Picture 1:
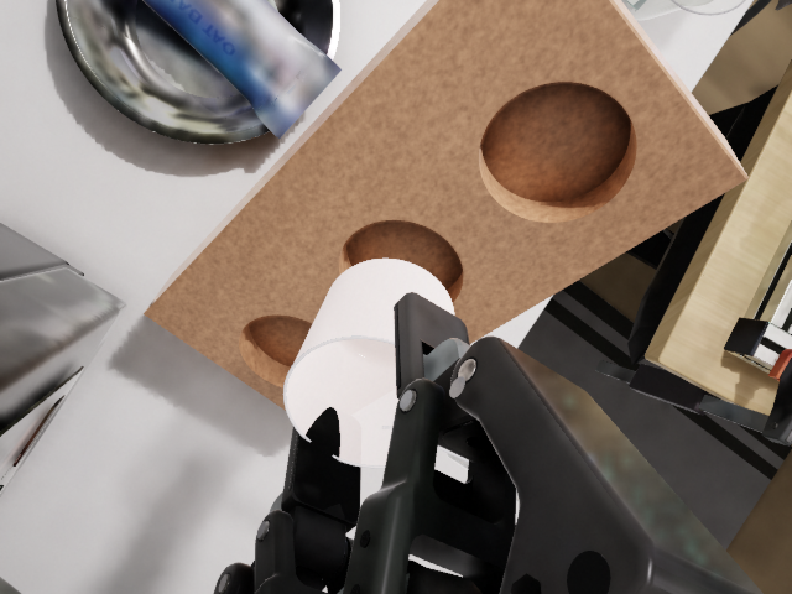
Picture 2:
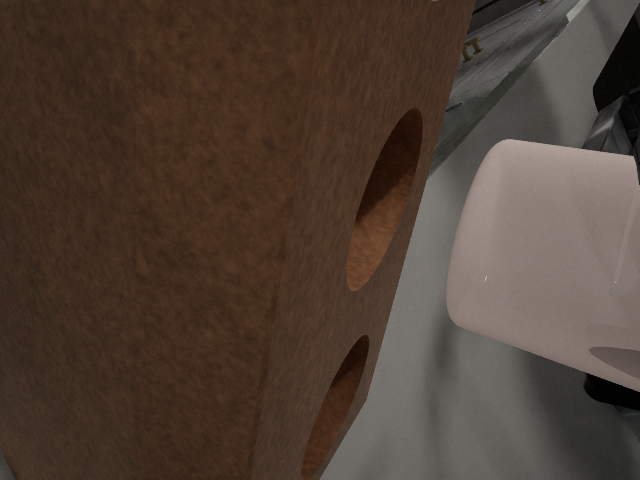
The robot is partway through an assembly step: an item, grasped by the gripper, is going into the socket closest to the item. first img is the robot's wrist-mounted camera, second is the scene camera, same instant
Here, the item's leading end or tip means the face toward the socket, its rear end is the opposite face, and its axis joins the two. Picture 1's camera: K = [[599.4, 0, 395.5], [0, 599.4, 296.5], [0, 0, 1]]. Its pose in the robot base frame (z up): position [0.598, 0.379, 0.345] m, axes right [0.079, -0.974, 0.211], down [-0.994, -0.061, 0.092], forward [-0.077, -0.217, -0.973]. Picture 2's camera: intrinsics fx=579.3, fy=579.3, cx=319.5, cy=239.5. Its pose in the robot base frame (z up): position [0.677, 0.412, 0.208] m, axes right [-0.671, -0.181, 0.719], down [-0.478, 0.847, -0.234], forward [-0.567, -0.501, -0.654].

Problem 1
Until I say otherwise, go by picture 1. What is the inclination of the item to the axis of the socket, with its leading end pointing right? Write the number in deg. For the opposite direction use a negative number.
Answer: -1

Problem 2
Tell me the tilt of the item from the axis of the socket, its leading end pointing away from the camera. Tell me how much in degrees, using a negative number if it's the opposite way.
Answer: +8

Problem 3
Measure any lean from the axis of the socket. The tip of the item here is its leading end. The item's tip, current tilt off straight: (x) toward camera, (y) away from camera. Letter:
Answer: y

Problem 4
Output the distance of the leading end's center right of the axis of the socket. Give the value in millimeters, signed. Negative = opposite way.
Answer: 0
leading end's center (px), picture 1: (390, 311)
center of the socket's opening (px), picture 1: (400, 273)
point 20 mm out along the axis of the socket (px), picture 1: (391, 308)
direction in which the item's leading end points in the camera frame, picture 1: [0.12, -0.53, 0.84]
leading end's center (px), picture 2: (474, 231)
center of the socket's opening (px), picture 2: (387, 202)
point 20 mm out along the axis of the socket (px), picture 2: (466, 229)
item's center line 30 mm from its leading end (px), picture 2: (614, 266)
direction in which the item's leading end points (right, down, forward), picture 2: [-0.87, -0.25, 0.42]
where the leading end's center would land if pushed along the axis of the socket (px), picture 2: (387, 201)
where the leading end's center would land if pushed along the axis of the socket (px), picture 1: (400, 272)

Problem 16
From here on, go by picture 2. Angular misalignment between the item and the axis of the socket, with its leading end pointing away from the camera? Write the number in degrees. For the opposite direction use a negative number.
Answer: +7

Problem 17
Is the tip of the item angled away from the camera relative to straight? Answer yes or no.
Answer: yes
